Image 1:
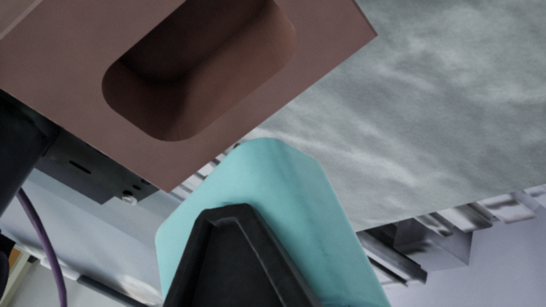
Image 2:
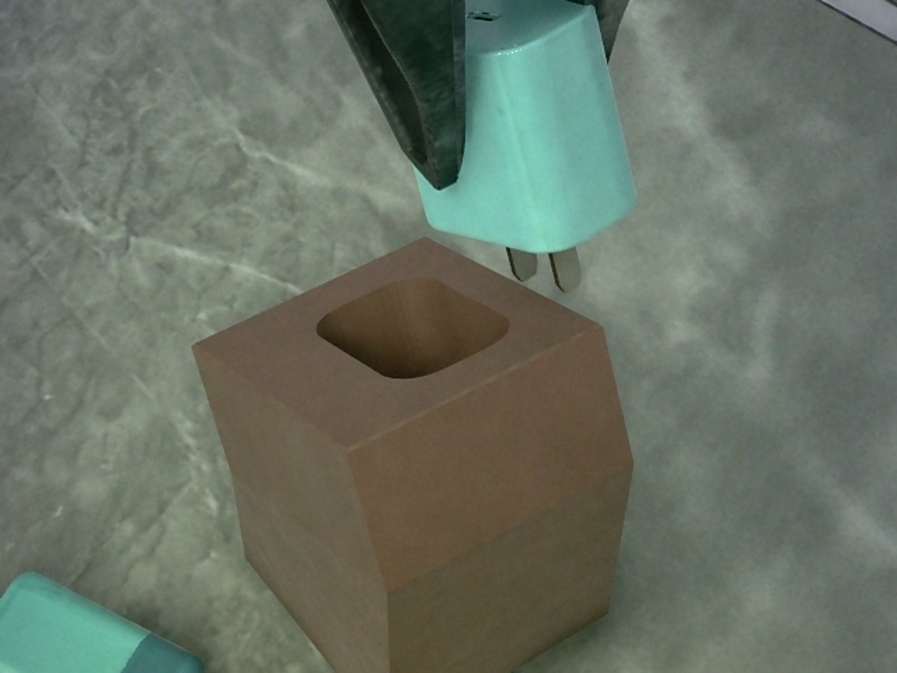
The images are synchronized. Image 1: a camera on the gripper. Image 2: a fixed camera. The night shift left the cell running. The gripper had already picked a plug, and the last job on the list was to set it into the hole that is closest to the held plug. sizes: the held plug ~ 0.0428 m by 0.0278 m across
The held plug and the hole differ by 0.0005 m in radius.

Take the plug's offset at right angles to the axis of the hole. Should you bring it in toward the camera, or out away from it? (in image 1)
In toward the camera

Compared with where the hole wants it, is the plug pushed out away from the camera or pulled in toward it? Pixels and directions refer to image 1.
Pushed out

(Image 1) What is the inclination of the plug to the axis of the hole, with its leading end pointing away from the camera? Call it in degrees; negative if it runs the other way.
0

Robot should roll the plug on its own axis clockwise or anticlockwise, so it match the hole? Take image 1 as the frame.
clockwise

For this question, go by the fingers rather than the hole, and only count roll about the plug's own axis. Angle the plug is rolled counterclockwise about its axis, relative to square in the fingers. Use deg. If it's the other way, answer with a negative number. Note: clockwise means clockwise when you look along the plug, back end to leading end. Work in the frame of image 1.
11
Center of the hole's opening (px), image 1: [201, 66]
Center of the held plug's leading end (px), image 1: [225, 162]
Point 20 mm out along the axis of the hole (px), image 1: [218, 120]
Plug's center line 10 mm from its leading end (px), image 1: [233, 189]
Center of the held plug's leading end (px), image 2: [549, 283]
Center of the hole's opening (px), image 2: [411, 326]
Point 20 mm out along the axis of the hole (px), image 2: [387, 238]
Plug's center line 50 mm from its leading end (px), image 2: [492, 54]
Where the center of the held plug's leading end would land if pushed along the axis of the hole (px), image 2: [552, 294]
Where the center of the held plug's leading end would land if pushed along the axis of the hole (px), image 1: [223, 156]
